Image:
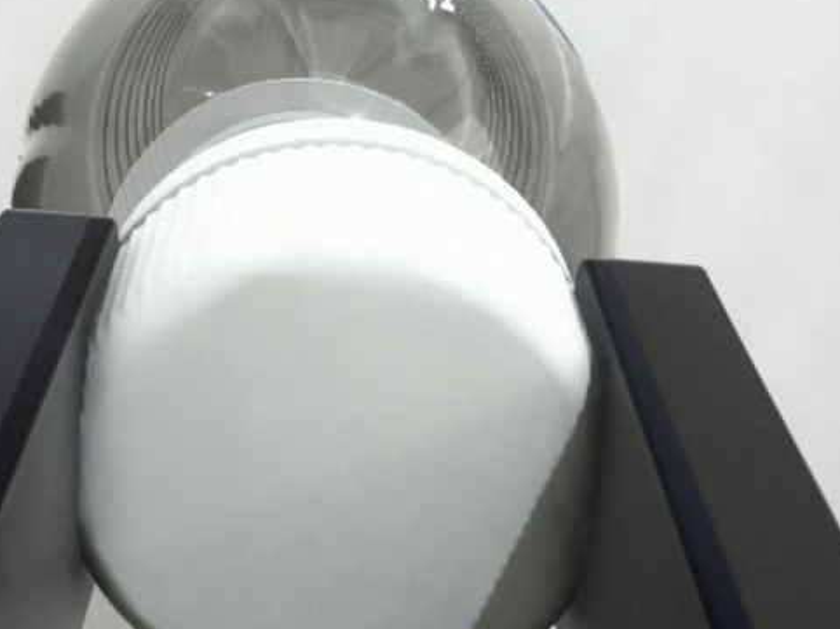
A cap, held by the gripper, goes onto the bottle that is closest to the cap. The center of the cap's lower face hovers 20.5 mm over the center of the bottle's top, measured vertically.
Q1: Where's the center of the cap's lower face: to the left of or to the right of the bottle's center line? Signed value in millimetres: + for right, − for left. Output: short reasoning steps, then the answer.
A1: Leading end at (332, 346), bottle at (300, 285)
Gap along the axis ≈ 20.5 mm
Pushed straight on, it lands at (333, 278)
Its miss has a component of 33.0 px right
Scale that way ≈ 12.94 px/mm
Offset = 33.0 / 12.94 = 2.6 mm
Answer: +2.6

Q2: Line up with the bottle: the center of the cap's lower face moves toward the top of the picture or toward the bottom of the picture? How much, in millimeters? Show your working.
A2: Leading end at (332, 346), bottle at (300, 285)
Gap along the axis ≈ 20.5 mm
Pushed straight on, it lands at (333, 278)
Its miss has a component of 7.3 px toward the top of the picture
Scale that way ≈ 12.88 px/mm
Offset = 7.3 / 12.88 = 0.6 mm
Answer: Down, 0.6 mm

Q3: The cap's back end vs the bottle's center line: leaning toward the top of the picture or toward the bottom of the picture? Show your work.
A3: Leading end at (332, 346)
10 mm back along its center line: (334, 438)
If it were straight, that would be at (332, 392)
The difference has a component of 47.8 px toward the bottom of the picture
At about 18.04 px/mm, that's 47.8 / 18.04 = 2.6 mm
Its back end leans asin(2.6 / 10) = 15° that way, so its leading end points toward the top of the picture
Answer: Down
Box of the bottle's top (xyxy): [95, 79, 509, 492]
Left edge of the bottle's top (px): (94, 282)
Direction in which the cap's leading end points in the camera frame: [0.06, -0.28, 0.96]
